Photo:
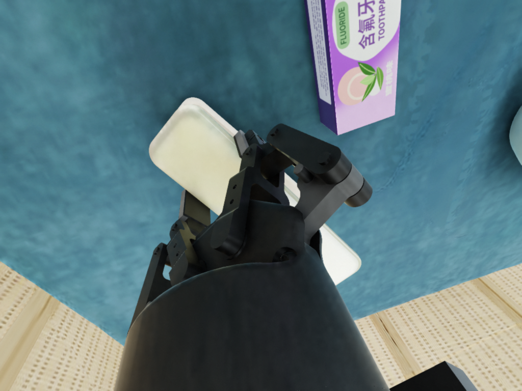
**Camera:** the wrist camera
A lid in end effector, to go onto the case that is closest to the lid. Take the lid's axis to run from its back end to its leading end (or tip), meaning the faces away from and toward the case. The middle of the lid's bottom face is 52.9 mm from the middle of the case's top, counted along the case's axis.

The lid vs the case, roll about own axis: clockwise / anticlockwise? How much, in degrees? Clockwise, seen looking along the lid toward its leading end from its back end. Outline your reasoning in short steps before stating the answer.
Across its leading end, its midline runs from x=244, y=233 to x=291, y=191
Matched to the case, that would run from x=244, y=233 to x=291, y=191
So it's rolled about 0°
So: 0 degrees
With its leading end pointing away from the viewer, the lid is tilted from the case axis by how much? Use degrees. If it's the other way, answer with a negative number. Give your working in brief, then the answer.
If it were straight, the lid would be seen about 41° from end-on
It's seen about 29° from end-on
Its back end leans 41 - 29 = 12° toward the viewer, so its leading end points away from the viewer
So: 12
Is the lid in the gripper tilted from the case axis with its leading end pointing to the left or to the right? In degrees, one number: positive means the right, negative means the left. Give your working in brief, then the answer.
Leading end at x=267, y=213
10 mm back along its center line: x=268, y=219
If it were straight, that would be at x=270, y=220
The difference has a component of 1.5 px to the left
At about 1.28 px/mm, that's 1.5 / 1.28 = 1.2 mm
Its back end leans asin(1.2 / 10) = 7° that way, so its leading end points to the right
So: 7
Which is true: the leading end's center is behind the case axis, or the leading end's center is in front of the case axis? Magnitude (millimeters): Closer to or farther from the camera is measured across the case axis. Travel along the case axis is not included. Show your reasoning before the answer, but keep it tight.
Leading end at x=267, y=213, case at x=257, y=183
Gap along the axis ≈ 52.9 mm
Pushed straight on, it lands at x=255, y=180
Its miss has a component of 3.8 px toward the viewer
Scale that way ≈ 0.85 px/mm
Offset = 3.8 / 0.85 = 4.5 mm
So: 4.5 mm in front
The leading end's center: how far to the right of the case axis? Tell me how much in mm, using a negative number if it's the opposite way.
-0.2
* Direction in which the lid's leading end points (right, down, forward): [-0.03, -0.42, 0.91]
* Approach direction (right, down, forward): [-0.20, -0.56, 0.81]
